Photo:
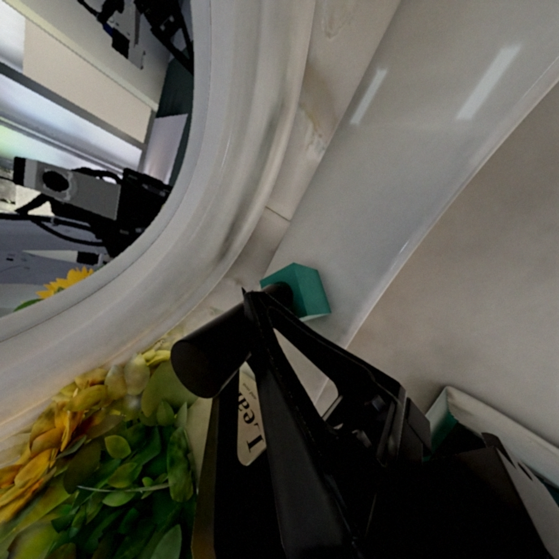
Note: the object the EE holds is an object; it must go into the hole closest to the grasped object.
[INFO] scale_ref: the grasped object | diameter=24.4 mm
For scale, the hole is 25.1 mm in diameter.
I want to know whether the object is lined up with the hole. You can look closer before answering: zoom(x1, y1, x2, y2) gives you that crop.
zoom(160, 200, 360, 400)
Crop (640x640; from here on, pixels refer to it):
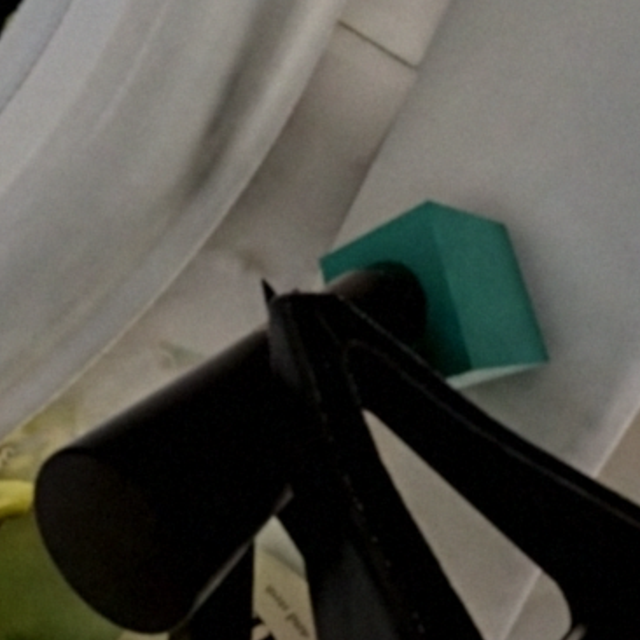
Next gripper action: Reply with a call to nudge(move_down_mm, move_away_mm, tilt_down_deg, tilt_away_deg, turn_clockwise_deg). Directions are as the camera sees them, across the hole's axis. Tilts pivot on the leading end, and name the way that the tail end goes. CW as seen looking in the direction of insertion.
nudge(-1.9, 0.8, -20, 16, 0)
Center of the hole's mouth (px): [384, 311]
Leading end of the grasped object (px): [371, 318]
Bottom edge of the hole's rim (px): [383, 363]
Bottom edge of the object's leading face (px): [377, 367]
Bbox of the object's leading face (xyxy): [324, 268, 420, 367]
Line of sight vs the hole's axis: 39.1 degrees
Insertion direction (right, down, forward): [0.63, 0.10, 0.77]
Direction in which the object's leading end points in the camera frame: [0.39, -0.24, 0.89]
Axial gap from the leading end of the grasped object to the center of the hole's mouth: 5.9 mm
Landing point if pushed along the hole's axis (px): [386, 319]
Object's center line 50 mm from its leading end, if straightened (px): [172, 315]
